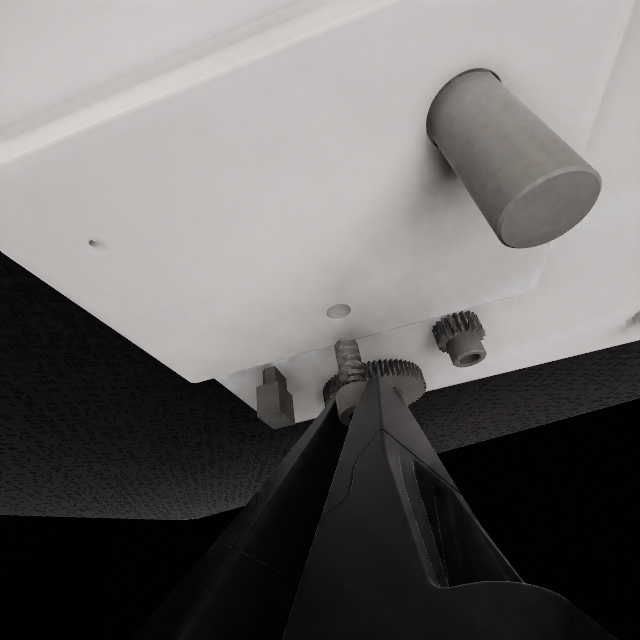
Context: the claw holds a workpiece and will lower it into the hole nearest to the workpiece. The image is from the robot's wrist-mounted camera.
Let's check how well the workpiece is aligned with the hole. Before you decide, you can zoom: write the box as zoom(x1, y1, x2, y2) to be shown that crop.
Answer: zoom(240, 240, 430, 430)
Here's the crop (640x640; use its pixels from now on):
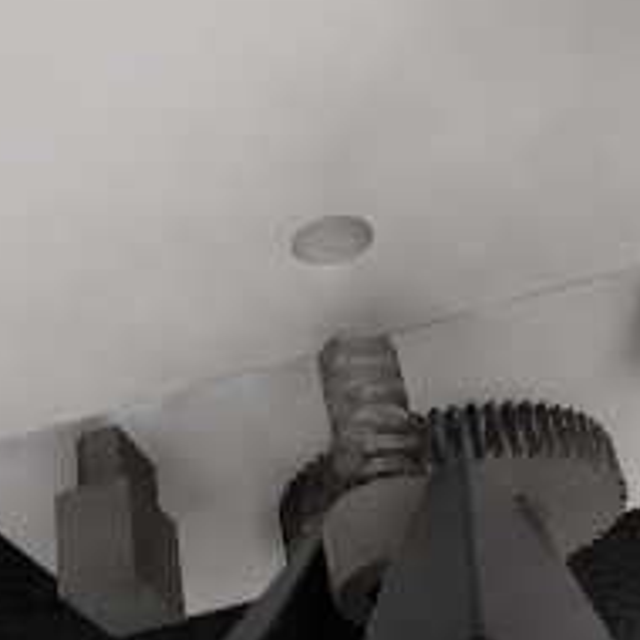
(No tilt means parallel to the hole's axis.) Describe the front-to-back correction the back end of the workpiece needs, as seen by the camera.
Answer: Leaning away from the camera
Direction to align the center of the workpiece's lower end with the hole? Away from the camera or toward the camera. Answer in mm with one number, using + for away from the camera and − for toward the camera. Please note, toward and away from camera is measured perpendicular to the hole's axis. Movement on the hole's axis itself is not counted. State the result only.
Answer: 0.0
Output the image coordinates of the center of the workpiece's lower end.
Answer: (356, 355)
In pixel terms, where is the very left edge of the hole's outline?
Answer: (292, 251)
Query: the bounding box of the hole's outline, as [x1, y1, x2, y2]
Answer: [292, 216, 372, 267]
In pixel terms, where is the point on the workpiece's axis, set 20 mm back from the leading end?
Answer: (390, 515)
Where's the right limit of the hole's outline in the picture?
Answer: (372, 234)
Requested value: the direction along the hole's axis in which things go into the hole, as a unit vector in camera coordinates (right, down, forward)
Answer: [-0.14, -0.80, 0.58]
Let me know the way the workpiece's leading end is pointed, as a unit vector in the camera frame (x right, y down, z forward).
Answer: [-0.10, -0.67, 0.73]
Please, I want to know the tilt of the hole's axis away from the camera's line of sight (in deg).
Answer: 54 degrees
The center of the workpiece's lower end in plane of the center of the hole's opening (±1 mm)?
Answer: No
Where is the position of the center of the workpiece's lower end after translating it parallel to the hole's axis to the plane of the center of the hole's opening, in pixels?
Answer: (332, 242)
